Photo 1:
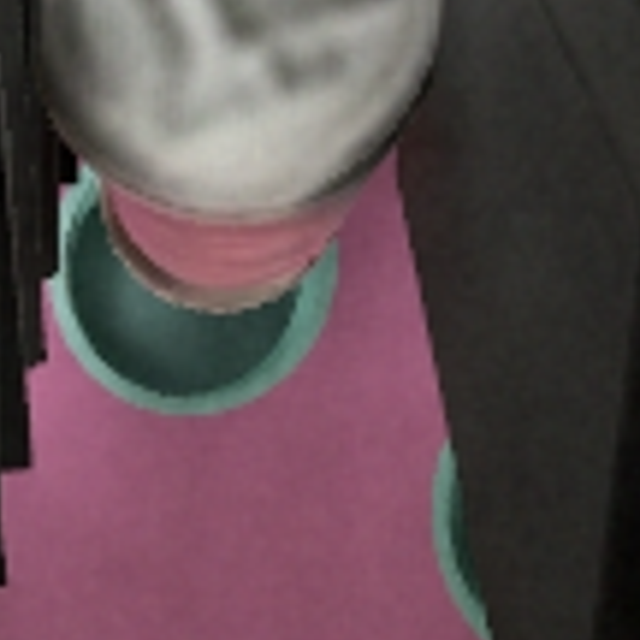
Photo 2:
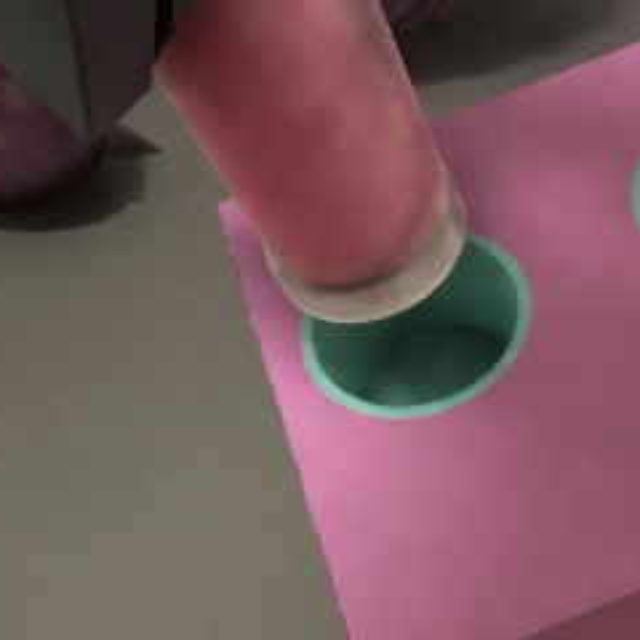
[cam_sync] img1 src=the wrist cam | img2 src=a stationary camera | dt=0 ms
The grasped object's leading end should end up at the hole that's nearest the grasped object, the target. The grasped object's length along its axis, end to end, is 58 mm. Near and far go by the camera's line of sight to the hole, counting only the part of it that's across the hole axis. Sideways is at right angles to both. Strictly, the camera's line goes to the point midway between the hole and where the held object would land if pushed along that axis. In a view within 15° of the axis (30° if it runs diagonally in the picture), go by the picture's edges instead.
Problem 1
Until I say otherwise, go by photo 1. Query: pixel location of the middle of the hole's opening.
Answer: [194, 257]

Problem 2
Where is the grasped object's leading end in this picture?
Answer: [223, 181]

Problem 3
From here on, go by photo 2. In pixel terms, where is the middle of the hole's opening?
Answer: [414, 317]

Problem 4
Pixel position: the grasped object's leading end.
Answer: [372, 244]

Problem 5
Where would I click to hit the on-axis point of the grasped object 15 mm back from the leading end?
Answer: [316, 135]

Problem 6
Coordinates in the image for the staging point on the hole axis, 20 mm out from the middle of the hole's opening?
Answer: [357, 176]

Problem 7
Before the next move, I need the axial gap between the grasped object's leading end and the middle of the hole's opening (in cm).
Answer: 0.60

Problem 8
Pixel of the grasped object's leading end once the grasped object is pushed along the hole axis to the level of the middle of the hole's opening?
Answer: [388, 282]

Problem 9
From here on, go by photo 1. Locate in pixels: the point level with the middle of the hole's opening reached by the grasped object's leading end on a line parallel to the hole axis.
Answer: [219, 190]

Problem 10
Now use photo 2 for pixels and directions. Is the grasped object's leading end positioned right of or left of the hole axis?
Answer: Left

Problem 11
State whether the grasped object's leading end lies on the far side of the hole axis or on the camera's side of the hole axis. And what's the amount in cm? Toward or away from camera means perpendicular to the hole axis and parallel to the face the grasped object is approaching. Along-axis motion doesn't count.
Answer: 0.60 cm to the far side

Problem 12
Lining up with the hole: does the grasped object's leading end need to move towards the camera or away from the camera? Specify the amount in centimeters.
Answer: 0.60 cm towards

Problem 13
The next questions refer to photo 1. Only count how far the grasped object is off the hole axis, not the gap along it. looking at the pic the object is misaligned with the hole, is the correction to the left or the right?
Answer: to the left

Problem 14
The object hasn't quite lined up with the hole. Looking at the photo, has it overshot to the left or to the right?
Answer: It has overshot to the right.
